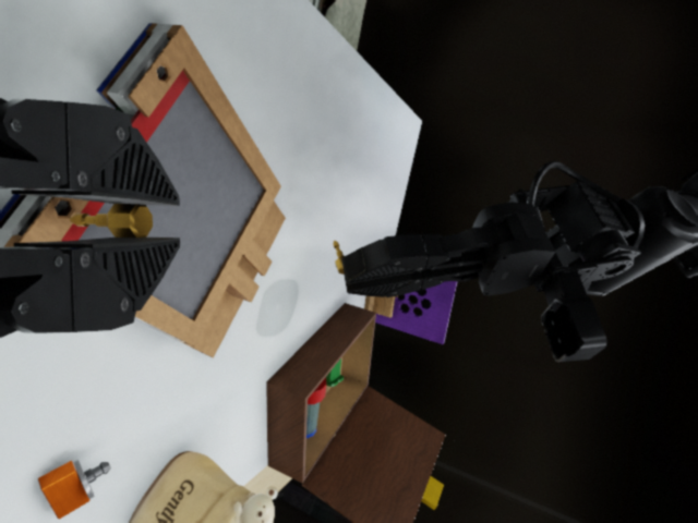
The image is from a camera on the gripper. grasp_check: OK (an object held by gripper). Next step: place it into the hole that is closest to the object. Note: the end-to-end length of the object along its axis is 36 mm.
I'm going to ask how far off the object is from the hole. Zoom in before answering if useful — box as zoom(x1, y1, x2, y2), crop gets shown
zoom(20, 150, 160, 290)
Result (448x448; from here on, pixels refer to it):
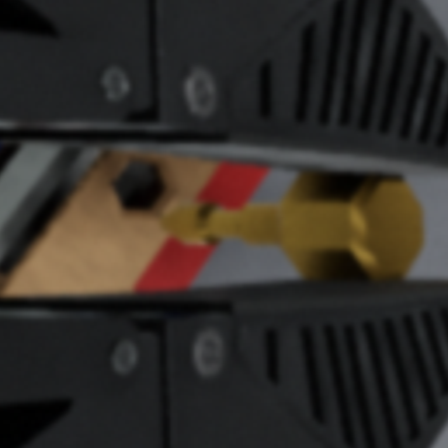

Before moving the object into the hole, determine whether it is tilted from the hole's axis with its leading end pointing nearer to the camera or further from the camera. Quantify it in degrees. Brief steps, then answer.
Leading end at x=164, y=222
30 mm back along its center line: x=353, y=226
If it were straight, that would be at x=312, y=270
The difference has a component of 30.0 px further from the camera
At about 6.14 px/mm, that's 30.0 / 6.14 = 4.9 mm
Its back end leans asin(4.9 / 30) = 9° that way, so its leading end points nearer to the camera
Answer: 9 degrees nearer

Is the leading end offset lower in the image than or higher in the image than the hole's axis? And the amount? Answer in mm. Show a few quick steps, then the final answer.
Leading end at x=164, y=222, hole at x=144, y=187
Gap along the axis ≈ 7.5 mm
Pushed straight in, it lands at x=130, y=211
Its miss has a component of 26.8 px toward the bottom of the picture
Scale that way ≈ 6.97 px/mm
Offset = 26.8 / 6.97 = 3.8 mm
Answer: 3.8 mm lower

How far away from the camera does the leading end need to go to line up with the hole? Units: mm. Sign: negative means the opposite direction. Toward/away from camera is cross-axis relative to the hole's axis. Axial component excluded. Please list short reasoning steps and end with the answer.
Leading end at x=164, y=222, hole at x=144, y=187
Gap along the axis ≈ 7.5 mm
Pushed straight in, it lands at x=130, y=211
Its miss has a component of 4.8 px nearer to the camera
Scale that way ≈ 6.72 px/mm
Offset = 4.8 / 6.72 = 0.7 mm
Answer: +0.7

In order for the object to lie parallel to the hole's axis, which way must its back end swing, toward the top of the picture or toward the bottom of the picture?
down

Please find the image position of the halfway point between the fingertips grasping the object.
x=410, y=227

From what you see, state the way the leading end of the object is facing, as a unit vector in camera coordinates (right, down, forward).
[-0.98, -0.03, 0.17]
